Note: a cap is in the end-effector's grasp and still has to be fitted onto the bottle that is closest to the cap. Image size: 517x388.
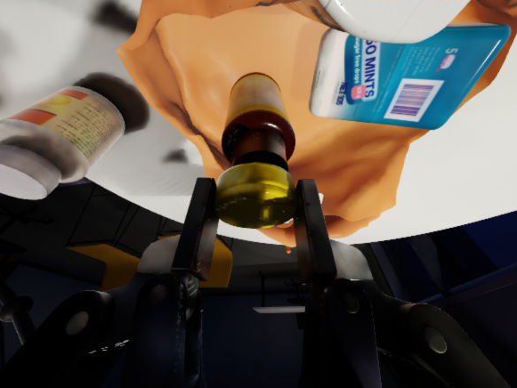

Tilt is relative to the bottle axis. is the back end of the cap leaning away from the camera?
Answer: yes

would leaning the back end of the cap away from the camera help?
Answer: no

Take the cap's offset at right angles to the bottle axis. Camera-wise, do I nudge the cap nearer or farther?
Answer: farther

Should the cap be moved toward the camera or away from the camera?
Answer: away from the camera

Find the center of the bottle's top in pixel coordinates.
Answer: [260, 173]

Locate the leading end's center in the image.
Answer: [255, 187]

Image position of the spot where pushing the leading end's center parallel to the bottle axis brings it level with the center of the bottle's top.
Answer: [254, 171]
